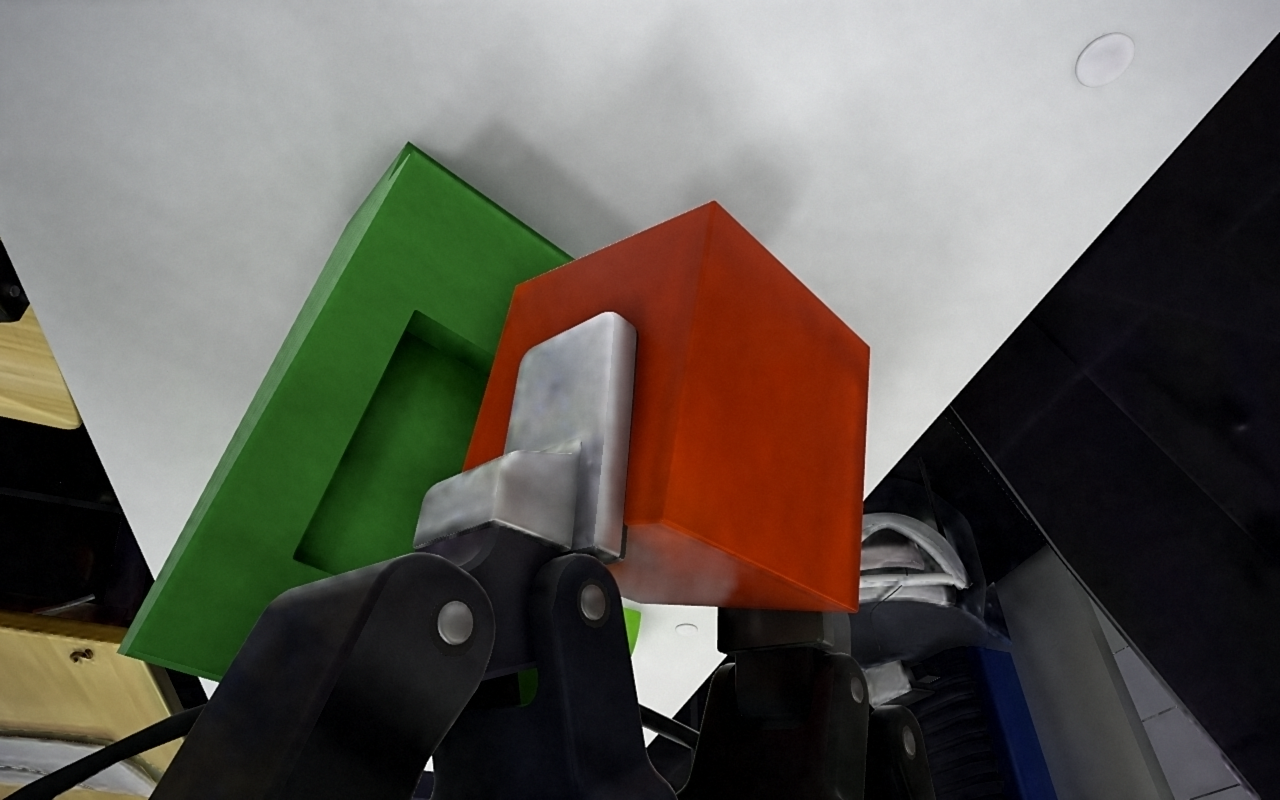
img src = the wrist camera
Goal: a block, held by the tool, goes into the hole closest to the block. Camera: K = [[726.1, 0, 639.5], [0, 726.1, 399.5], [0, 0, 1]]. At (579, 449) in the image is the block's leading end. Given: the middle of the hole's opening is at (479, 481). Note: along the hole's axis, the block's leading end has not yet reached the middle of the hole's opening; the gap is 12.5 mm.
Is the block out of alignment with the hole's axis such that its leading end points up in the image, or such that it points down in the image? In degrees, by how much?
6° up
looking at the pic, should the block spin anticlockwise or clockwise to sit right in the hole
clockwise
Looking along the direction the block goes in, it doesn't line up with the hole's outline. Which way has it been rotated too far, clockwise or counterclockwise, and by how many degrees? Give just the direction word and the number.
counterclockwise 6
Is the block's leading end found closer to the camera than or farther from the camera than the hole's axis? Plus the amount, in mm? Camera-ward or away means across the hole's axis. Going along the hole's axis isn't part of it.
17.3 mm farther
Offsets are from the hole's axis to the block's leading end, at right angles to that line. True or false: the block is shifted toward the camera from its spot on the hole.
False
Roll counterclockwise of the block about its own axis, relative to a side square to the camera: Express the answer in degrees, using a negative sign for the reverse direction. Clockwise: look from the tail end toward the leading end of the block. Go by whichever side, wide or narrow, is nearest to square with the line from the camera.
-29
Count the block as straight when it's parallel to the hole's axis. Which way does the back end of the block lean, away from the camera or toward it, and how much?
Away from the camera, 6 degrees.
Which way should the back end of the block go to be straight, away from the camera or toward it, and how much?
Toward the camera, 6 degrees.
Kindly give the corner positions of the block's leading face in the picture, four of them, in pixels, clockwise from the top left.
(514, 284), (676, 389), (640, 604), (442, 535)
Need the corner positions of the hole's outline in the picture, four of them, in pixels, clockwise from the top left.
(415, 308), (613, 426), (543, 655), (291, 559)
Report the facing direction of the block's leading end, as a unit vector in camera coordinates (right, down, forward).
[-0.72, 0.17, 0.67]
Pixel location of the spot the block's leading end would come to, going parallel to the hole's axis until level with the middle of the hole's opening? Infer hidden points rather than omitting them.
(547, 460)
